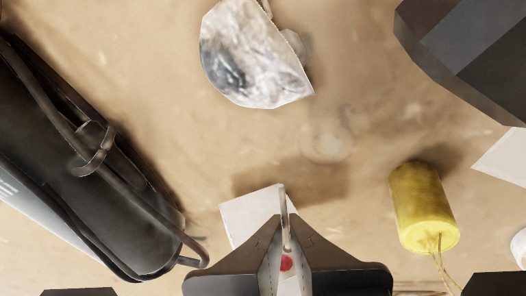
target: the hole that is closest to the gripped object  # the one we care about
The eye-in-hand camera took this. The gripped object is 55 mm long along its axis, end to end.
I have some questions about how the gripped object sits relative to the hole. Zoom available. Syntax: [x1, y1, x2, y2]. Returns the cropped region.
[230, 196, 330, 296]
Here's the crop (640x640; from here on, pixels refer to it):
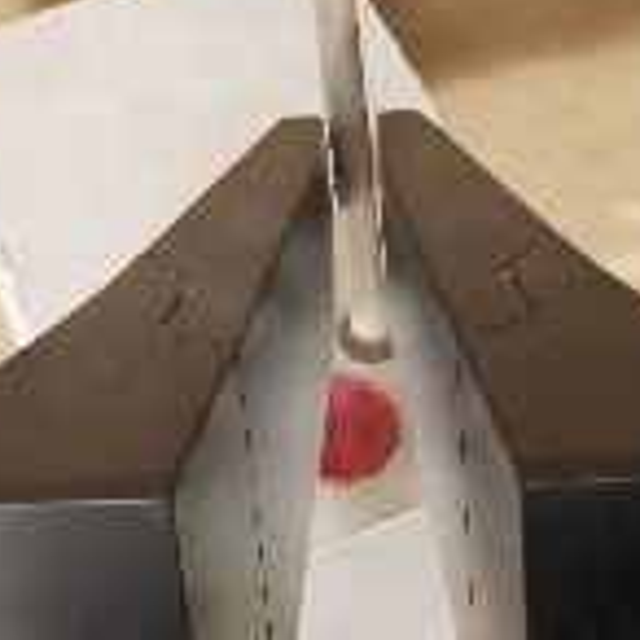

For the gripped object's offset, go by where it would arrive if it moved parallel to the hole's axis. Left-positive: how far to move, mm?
5 mm

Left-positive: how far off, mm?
-5 mm

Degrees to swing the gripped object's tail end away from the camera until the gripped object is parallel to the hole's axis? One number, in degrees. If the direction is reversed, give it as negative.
-1

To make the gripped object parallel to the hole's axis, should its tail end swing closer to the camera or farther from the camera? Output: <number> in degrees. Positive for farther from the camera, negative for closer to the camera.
-1

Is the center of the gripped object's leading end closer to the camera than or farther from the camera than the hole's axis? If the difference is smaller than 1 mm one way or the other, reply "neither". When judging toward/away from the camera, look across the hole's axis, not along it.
Closer
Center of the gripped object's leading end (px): (372, 344)
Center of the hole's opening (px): (337, 428)
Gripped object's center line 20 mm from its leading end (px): (357, 211)
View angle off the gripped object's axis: 36 degrees
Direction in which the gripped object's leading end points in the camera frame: [0.11, 0.79, 0.60]
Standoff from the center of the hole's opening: 16 mm
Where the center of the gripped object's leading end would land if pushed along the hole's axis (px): (383, 437)
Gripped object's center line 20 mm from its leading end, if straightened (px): (357, 212)
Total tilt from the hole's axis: 1 degree
